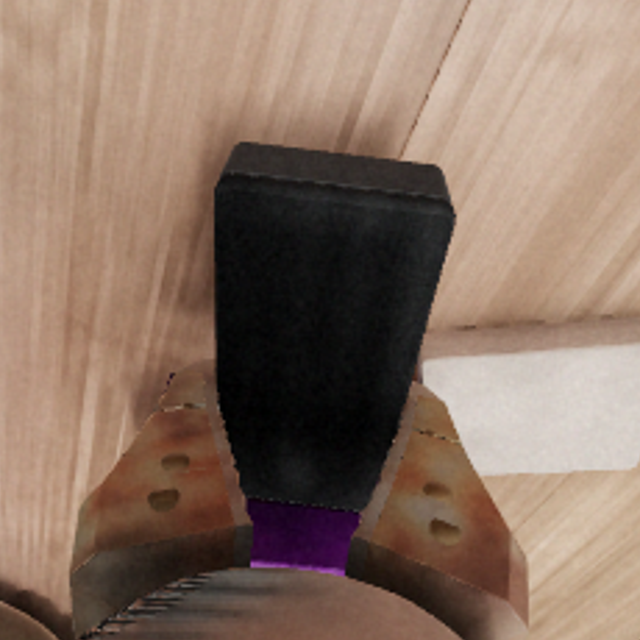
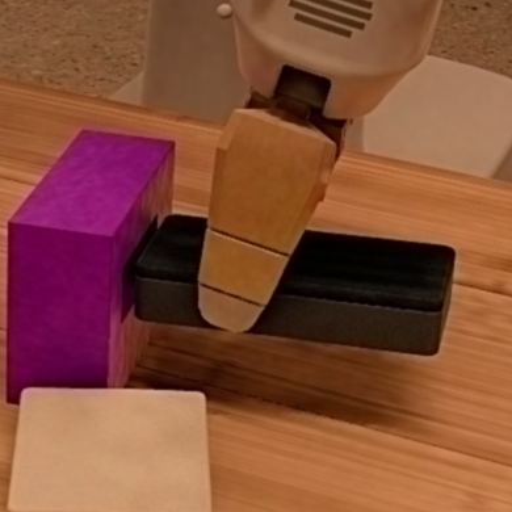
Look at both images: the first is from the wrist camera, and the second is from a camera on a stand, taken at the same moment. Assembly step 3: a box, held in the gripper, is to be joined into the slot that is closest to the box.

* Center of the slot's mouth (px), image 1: (293, 475)
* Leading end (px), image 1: (299, 475)
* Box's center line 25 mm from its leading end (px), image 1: (305, 435)
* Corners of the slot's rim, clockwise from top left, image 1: (223, 439), (368, 455), (371, 515), (210, 497)
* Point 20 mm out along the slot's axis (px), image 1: (298, 443)
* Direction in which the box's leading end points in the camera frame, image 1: [-0.08, 0.80, 0.60]
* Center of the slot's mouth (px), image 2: (139, 267)
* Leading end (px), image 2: (149, 264)
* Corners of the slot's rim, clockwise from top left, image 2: (158, 212), (155, 267), (120, 326), (122, 267)
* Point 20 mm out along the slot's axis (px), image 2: (183, 273)
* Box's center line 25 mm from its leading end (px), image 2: (204, 271)
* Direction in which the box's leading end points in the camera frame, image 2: [-0.97, -0.12, 0.20]
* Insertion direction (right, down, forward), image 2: [-0.97, -0.14, 0.20]
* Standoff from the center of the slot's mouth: 5 mm
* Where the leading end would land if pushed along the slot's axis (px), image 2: (138, 263)
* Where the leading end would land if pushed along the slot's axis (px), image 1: (298, 482)

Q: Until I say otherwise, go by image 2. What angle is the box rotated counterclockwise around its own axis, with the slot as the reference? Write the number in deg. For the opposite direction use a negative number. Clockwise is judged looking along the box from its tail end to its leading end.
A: -1

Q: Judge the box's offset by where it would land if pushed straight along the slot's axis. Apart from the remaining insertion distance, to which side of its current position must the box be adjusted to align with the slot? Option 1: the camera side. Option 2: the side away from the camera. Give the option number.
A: 2

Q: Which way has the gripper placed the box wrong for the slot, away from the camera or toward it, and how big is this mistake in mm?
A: Toward the camera, 3 mm.

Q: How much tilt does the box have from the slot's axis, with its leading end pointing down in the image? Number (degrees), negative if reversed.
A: 1

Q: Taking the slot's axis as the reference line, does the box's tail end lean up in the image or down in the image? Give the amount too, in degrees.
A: 1° up

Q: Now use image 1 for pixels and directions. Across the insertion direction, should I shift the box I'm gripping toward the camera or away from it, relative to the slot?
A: I should shift it away from the camera.

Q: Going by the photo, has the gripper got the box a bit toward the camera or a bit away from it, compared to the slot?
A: A bit toward the camera, 3 mm.
